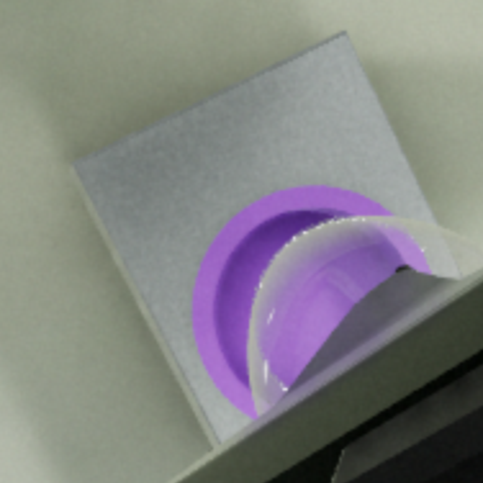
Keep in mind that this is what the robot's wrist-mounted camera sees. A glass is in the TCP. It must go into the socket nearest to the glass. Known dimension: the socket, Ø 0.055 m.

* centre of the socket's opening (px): (316, 311)
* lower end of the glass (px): (350, 315)
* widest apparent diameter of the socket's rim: 207 px
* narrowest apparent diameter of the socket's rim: 201 px
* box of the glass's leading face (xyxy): [250, 215, 448, 411]
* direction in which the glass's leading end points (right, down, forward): [-0.18, -0.25, 0.95]
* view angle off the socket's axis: 12.2°
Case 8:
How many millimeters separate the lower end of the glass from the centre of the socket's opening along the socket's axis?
Can't tell exactly when looking along the axis: about 10 to 42 mm. A look from the side would settle it.
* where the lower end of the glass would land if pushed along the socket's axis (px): (316, 311)
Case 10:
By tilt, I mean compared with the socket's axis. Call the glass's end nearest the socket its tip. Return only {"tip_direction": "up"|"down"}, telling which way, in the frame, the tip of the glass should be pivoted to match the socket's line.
{"tip_direction": "down"}
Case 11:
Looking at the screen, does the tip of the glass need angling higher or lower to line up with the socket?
Lower
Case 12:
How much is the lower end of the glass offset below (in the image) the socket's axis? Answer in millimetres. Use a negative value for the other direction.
0.0
